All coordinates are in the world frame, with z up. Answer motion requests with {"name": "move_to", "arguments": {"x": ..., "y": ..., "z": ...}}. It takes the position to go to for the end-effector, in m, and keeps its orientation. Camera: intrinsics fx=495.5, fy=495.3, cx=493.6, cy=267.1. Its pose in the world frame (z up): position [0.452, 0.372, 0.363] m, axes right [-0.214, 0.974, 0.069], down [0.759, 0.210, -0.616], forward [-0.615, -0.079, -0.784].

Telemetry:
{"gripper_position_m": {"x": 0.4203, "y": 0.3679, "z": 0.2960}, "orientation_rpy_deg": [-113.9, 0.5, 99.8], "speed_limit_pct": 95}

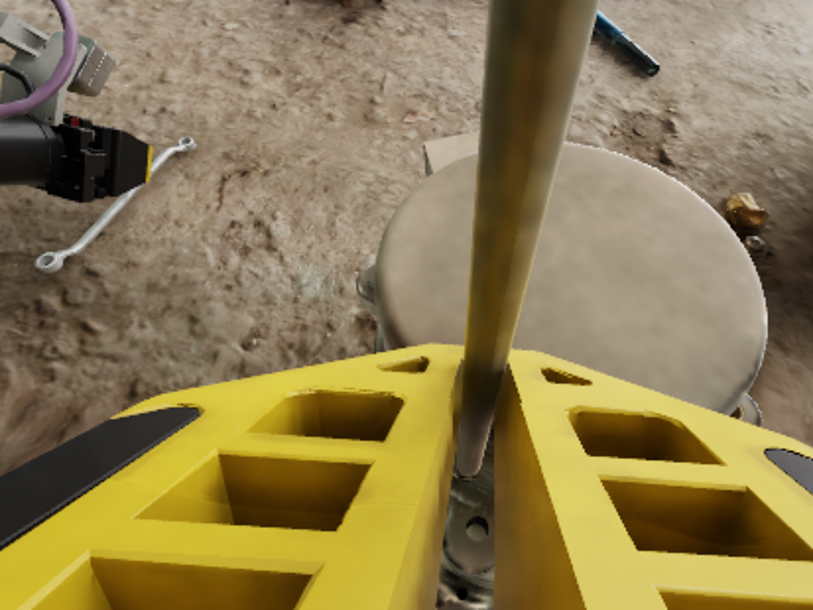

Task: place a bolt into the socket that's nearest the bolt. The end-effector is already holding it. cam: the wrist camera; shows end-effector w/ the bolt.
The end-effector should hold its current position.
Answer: {"name": "move_to", "arguments": {"x": 0.4203, "y": 0.3679, "z": 0.2960}}
